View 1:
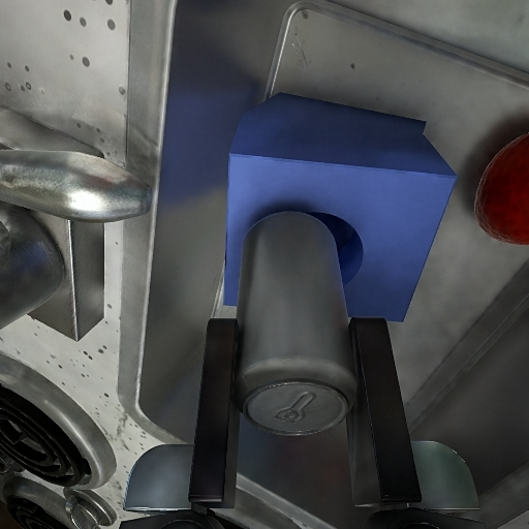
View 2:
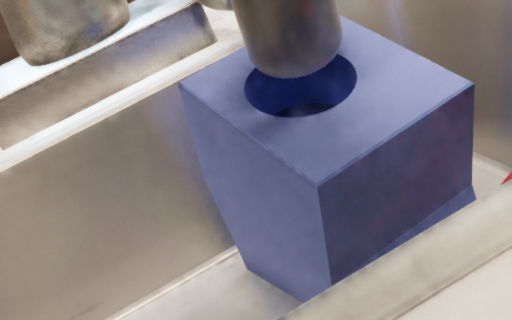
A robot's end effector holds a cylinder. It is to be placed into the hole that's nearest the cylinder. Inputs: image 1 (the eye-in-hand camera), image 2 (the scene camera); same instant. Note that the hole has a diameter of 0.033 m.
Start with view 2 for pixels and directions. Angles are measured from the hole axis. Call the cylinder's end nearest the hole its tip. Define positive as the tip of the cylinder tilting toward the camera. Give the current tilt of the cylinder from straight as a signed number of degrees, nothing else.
-6

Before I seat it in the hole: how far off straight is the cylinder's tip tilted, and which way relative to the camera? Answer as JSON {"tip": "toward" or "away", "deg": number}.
{"tip": "away", "deg": 6}

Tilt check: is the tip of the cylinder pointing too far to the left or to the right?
right

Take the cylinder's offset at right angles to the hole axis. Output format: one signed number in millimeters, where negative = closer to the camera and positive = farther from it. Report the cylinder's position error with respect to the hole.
11

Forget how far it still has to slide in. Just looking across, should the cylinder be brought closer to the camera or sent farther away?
closer
